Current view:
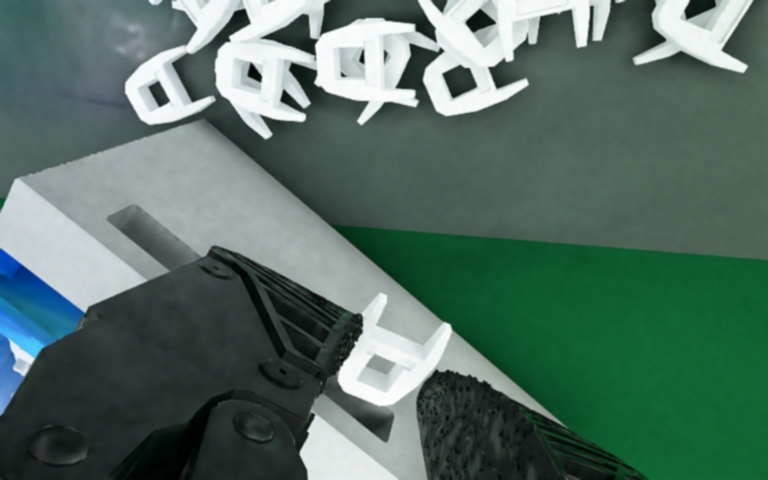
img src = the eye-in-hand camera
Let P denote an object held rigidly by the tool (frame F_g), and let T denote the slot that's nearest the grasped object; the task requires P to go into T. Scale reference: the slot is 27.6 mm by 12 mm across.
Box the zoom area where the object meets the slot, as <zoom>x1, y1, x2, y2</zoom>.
<zoom>230, 240, 470, 480</zoom>
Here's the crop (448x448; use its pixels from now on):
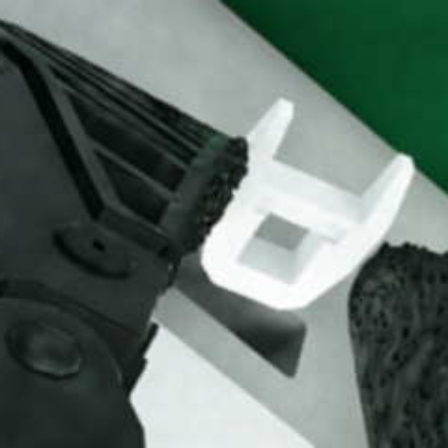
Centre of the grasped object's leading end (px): (247, 281)
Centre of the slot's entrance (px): (232, 297)
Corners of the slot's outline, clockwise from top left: (175, 216), (308, 324), (293, 382), (149, 267)
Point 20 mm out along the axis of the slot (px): (317, 224)
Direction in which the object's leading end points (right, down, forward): [-0.47, 0.77, 0.43]
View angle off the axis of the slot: 50°
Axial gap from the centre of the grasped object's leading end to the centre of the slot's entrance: 4.3 mm
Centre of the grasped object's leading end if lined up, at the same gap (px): (249, 282)
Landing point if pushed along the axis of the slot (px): (230, 296)
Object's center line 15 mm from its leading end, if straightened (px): (311, 226)
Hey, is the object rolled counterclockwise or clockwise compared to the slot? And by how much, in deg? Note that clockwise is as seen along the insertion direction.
11° counterclockwise
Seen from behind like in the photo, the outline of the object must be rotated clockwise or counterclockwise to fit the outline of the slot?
clockwise
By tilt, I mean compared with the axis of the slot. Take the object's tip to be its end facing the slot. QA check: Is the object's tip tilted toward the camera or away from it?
The tip is tilted 3° away from the camera.
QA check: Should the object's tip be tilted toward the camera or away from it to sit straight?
The tip should be tilted 3° toward the camera.
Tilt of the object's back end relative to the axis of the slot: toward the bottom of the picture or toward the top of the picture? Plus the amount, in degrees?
11° up
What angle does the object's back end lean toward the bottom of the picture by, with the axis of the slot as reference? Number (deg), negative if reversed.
-11
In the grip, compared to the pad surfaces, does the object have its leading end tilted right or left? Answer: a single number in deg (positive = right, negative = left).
-2
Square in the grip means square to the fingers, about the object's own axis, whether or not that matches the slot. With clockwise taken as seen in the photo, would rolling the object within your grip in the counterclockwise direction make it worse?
Yes
